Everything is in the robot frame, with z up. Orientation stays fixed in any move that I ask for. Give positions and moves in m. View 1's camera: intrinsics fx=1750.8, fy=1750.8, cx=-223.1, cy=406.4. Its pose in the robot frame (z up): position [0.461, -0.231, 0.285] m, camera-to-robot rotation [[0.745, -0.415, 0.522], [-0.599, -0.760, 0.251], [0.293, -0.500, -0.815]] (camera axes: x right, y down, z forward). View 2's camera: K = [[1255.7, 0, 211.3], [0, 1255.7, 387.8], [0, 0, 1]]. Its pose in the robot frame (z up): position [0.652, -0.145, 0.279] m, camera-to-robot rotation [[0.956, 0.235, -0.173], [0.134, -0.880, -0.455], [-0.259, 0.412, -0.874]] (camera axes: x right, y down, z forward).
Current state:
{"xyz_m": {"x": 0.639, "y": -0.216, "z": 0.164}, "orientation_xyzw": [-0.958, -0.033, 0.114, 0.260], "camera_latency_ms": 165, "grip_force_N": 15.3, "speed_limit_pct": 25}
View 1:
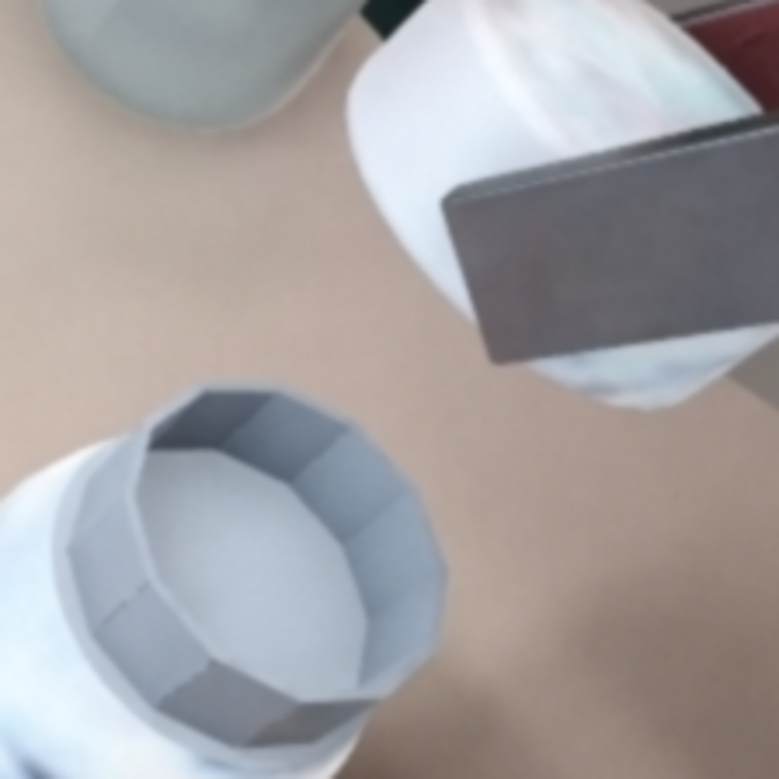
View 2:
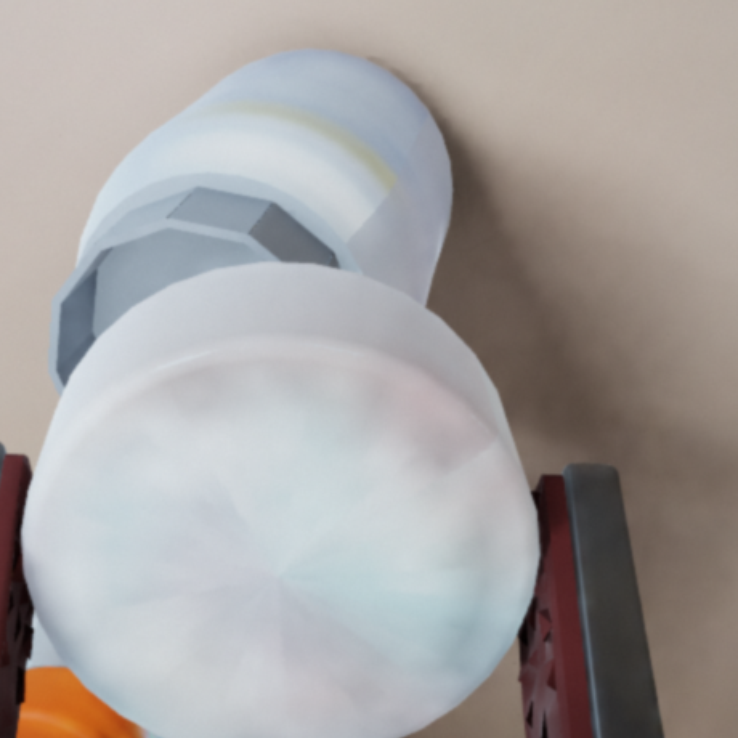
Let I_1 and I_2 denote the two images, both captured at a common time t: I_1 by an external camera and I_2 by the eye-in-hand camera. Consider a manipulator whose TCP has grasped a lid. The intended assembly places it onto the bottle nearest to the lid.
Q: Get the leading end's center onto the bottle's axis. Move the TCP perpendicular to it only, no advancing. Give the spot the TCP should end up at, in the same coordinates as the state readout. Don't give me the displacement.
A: {"x": 0.618, "y": -0.226, "z": 0.164}
